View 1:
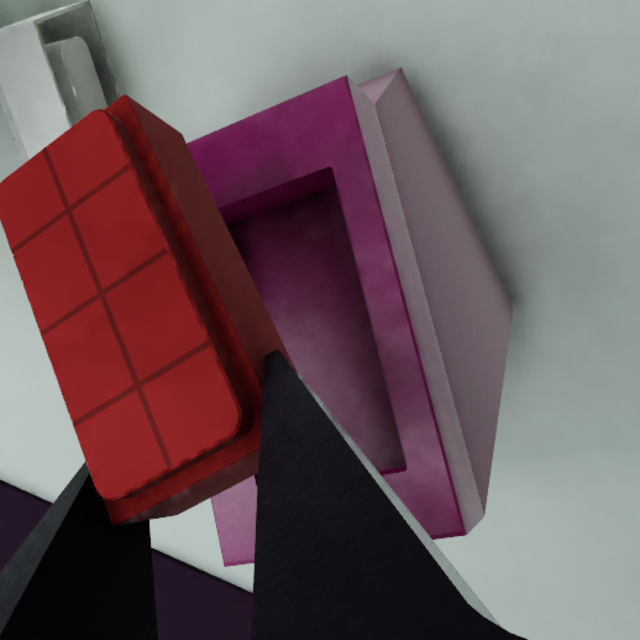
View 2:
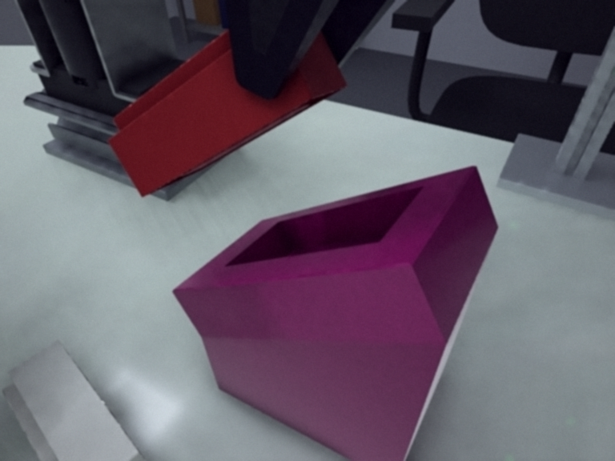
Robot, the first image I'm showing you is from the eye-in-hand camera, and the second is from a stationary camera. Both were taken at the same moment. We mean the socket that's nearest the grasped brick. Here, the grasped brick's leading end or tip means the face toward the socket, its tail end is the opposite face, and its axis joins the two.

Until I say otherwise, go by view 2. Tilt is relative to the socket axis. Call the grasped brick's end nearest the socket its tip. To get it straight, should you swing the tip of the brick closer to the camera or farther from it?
farther
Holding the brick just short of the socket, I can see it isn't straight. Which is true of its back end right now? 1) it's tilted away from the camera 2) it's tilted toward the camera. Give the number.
1
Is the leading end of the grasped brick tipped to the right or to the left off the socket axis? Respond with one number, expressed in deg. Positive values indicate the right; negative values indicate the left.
1.3
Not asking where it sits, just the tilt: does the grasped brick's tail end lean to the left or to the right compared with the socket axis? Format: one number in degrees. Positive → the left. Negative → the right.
1.3
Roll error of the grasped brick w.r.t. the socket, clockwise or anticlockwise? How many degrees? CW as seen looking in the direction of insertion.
15.0 degrees anticlockwise
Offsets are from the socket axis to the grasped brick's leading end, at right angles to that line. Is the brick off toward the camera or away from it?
toward
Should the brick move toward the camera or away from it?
away
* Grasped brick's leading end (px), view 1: (177, 315)
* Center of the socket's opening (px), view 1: (294, 332)
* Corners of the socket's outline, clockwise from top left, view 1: (199, 215), (331, 165), (408, 470), (258, 496)
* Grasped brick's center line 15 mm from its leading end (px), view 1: (133, 302)
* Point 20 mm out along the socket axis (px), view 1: (256, 328)
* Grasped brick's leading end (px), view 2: (243, 142)
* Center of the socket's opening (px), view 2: (316, 229)
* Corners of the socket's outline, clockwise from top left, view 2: (223, 266), (278, 221), (424, 185), (379, 242)
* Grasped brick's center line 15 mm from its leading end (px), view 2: (217, 96)
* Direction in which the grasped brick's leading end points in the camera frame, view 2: [0.46, 0.86, 0.20]
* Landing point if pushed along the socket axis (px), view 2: (295, 243)
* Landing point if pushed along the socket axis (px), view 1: (259, 324)
